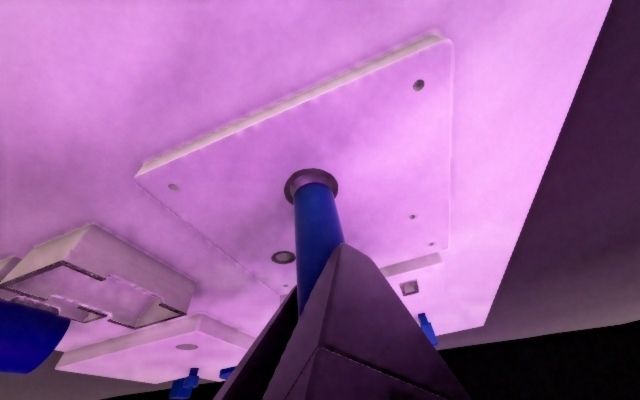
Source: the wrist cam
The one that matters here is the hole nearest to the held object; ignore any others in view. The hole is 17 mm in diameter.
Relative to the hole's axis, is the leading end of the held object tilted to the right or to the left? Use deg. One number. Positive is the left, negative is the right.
1
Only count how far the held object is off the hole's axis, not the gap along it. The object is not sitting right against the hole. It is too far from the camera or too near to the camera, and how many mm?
Too far from the camera, by 1.9 mm.
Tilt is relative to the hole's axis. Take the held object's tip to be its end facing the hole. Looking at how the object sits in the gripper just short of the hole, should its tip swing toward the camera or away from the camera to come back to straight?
Its tip should swing 4° toward the camera.
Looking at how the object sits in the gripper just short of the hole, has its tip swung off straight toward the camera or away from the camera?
Its tip has swung 4° away from the camera.
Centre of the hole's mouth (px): [311, 190]
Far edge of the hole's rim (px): [312, 205]
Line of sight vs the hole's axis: 41°
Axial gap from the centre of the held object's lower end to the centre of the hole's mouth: 2.5 mm
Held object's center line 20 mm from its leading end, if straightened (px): [317, 238]
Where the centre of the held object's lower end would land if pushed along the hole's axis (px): [312, 193]
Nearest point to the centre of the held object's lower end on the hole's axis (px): [311, 194]
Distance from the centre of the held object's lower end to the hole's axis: 2.0 mm
